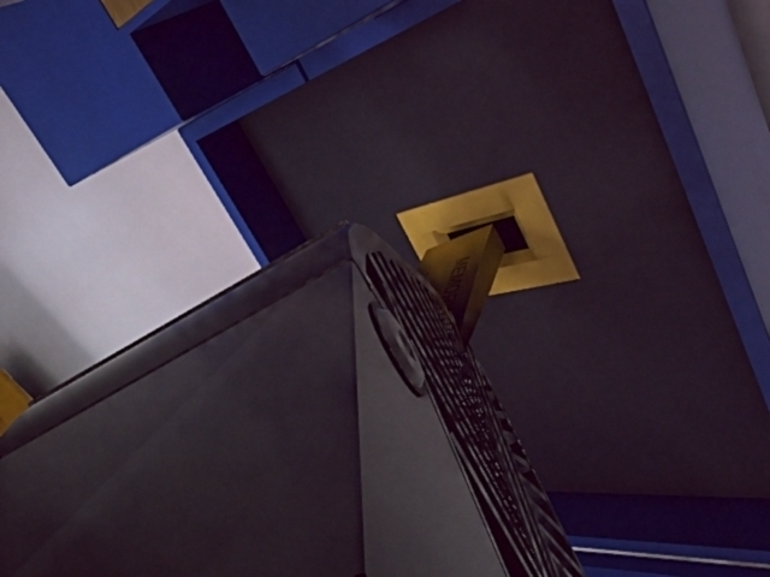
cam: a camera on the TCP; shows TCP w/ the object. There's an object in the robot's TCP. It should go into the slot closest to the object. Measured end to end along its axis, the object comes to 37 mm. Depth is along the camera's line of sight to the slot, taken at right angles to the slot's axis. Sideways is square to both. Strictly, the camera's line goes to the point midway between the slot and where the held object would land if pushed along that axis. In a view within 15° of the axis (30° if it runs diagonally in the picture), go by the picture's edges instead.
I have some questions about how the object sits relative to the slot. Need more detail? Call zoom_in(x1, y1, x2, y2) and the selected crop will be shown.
zoom_in(370, 120, 570, 320)
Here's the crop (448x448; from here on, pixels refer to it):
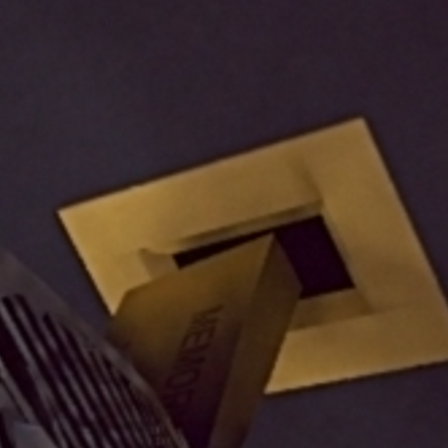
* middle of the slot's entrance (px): (252, 280)
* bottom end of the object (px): (212, 289)
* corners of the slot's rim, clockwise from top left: (145, 254), (319, 209), (366, 308), (191, 345)
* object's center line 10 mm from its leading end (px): (182, 360)
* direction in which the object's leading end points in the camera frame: [0.28, -0.49, 0.82]
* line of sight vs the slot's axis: 39°
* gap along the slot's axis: 3.4 mm
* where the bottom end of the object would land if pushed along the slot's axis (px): (233, 264)

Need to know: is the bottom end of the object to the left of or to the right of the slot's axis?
left

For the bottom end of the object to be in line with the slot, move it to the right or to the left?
right

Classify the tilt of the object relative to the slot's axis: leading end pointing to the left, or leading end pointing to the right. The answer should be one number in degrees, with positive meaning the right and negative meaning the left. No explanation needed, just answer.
-9

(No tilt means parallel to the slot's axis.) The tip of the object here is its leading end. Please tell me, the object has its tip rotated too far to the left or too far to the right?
Too far to the left.

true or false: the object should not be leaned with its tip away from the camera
true

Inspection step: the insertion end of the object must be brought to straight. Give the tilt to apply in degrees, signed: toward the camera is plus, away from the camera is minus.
13°
